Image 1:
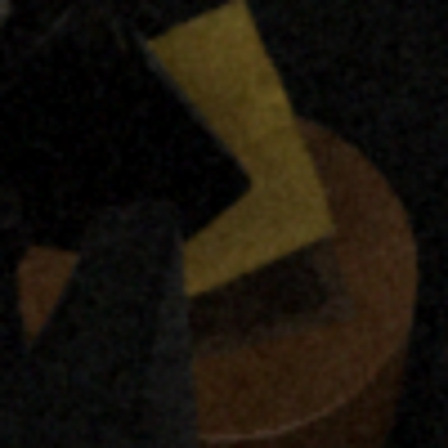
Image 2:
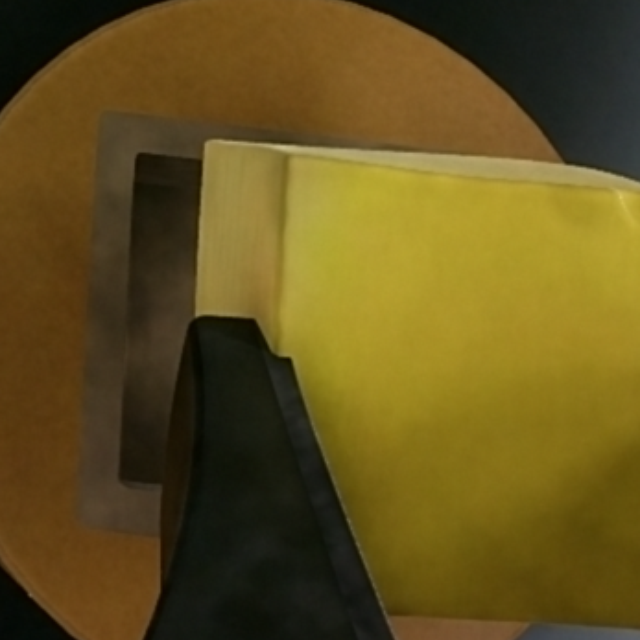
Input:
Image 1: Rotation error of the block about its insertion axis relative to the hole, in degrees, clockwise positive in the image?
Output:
-2
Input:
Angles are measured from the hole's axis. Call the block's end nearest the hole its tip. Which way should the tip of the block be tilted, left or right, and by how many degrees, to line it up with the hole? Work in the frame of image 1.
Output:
Left, 14 degrees
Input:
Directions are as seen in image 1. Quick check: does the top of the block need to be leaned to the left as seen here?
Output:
No.
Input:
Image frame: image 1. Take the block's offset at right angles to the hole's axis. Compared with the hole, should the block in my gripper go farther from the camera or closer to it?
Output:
It should go farther from the camera.
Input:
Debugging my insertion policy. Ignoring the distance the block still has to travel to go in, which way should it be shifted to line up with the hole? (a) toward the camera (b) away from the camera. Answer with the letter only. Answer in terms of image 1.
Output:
b
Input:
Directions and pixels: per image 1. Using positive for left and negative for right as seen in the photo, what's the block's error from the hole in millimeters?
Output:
-1.2 mm
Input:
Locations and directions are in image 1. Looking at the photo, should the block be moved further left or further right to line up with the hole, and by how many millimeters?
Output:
Further left, 1.2 mm
